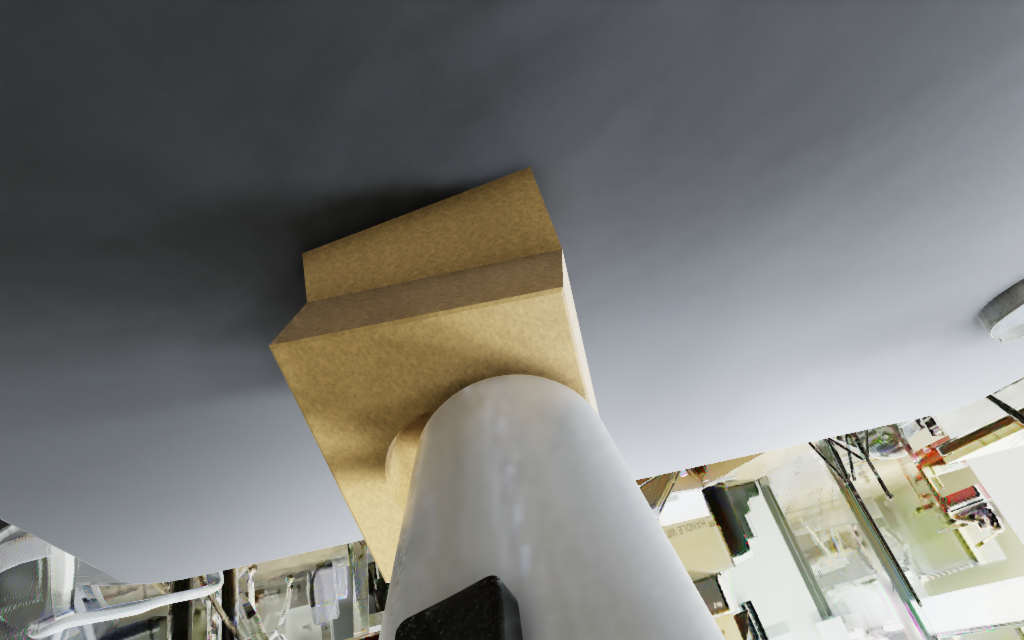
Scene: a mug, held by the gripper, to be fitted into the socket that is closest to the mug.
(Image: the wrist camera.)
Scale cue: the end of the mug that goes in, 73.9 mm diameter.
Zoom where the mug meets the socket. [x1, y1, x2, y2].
[230, 70, 800, 640]
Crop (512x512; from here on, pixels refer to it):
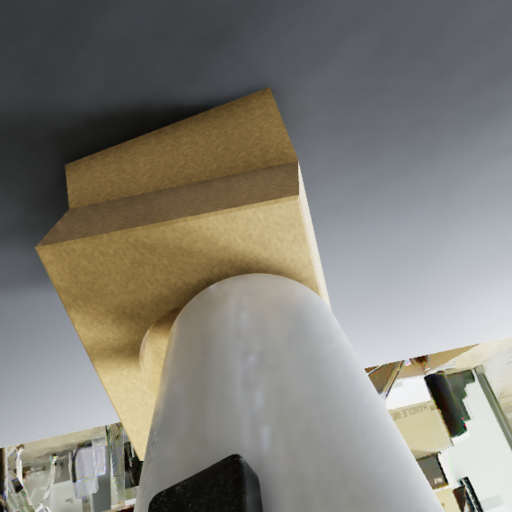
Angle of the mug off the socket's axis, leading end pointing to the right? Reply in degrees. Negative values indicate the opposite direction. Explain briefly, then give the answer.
Leading end at [254, 348]
50 mm back along its center line: [268, 436]
If it were straight, that would be at [244, 447]
The difference has a component of 21.6 px to the right
At about 3.01 px/mm, that's 21.6 / 3.01 = 7.2 mm
Its tail end leans asin(7.2 / 50) = 8° that way, so its leading end points to the left
Answer: -8
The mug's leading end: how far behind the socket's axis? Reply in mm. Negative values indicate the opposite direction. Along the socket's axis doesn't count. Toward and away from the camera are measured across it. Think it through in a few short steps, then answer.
Leading end at [254, 348], socket at [221, 367]
Gap along the axis ≈ 9.1 mm
Pushed straight in, it lands at [255, 334]
Its miss has a component of 37.9 px toward the viewer
Scale that way ≈ 1.75 px/mm
Offset = 37.9 / 1.75 = 21.7 mm
Answer: -21.7
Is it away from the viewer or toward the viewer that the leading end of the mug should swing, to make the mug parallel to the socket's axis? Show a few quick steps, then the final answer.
Leading end at [254, 348]
50 mm back along its center line: [268, 436]
If it were straight, that would be at [244, 447]
The difference has a component of 12.2 px toward the viewer
At about 2.11 px/mm, that's 12.2 / 2.11 = 5.8 mm
Its tail end leans asin(5.8 / 50) = 7° that way, so its leading end points away from the viewer
Answer: toward
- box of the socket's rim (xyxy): [139, 299, 303, 426]
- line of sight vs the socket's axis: 43 degrees
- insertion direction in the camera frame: [0.06, -0.45, 0.89]
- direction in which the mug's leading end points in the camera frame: [-0.09, -0.36, 0.93]
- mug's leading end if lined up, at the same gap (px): [218, 382]
